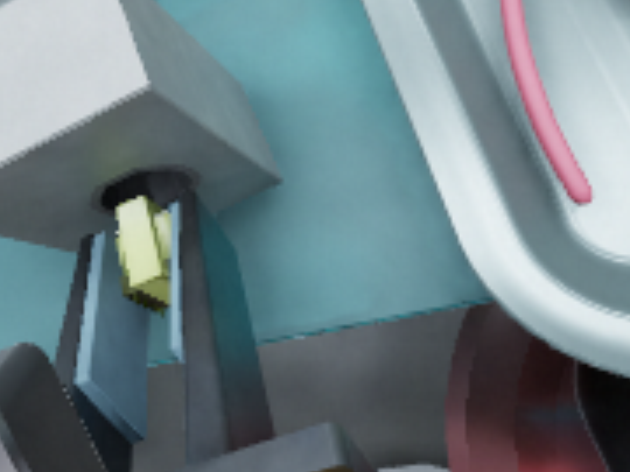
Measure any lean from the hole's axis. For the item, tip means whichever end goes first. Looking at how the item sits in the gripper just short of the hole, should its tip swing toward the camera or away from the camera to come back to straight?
Its tip should swing 9.4° toward the camera.

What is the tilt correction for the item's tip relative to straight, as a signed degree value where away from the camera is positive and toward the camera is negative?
-9.4°

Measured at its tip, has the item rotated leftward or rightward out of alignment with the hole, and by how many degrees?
Rightward, 4.8°
